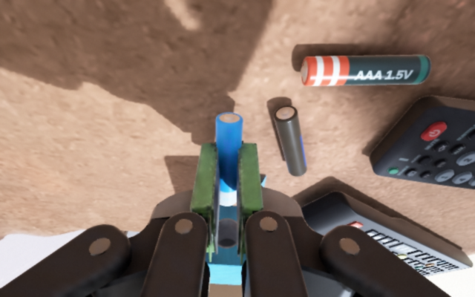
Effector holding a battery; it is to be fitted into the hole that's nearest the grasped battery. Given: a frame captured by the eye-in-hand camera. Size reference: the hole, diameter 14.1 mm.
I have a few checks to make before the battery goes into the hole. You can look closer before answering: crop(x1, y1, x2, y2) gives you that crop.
crop(150, 127, 320, 297)
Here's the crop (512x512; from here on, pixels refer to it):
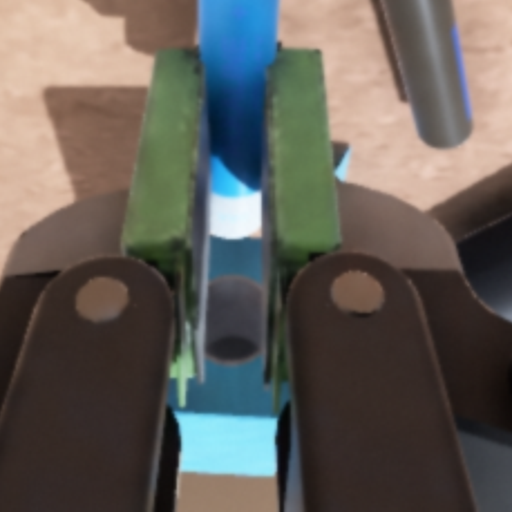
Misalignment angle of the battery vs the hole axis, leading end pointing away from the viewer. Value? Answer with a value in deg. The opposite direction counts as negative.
-14
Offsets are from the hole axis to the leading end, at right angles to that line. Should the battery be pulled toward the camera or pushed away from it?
pulled
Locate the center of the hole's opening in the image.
(231, 318)
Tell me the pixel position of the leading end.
(232, 215)
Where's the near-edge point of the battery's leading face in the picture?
(232, 240)
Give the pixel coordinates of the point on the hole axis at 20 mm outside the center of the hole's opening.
(230, 264)
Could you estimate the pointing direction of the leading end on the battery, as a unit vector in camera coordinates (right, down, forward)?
[-0.05, 0.82, 0.57]
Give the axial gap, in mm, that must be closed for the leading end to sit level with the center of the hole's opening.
18.7 mm
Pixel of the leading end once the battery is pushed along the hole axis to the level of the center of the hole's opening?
(232, 268)
